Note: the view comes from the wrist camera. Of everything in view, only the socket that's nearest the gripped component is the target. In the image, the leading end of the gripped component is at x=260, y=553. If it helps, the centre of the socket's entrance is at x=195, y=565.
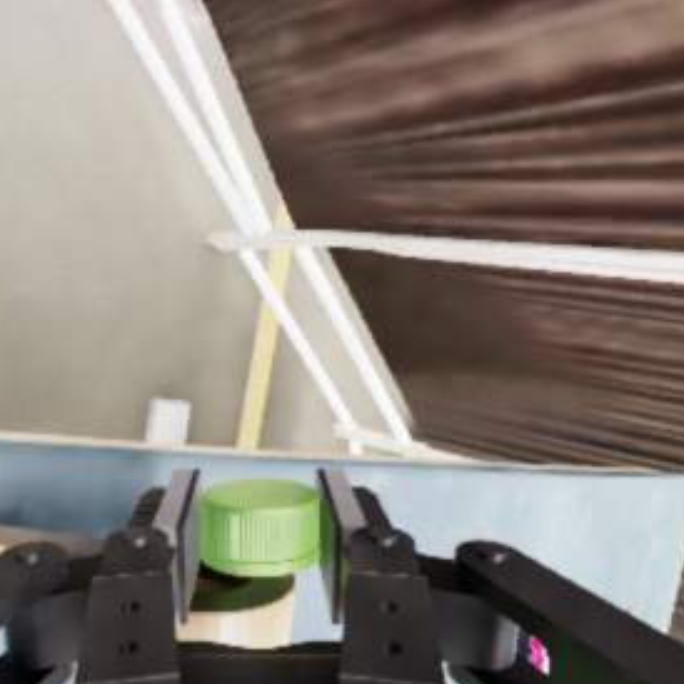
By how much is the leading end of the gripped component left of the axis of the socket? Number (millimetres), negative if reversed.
-15.9
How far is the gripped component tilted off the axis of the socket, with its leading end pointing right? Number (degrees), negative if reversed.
7
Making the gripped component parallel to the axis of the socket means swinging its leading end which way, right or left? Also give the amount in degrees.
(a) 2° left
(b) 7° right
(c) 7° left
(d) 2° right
c
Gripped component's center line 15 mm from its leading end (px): x=259, y=494
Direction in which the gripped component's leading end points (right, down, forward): [0.01, 0.99, 0.11]
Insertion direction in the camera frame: [-0.12, 0.99, 0.11]
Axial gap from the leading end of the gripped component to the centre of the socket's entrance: 5.1 mm
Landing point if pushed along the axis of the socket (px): x=258, y=572
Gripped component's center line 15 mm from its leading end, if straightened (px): x=267, y=495
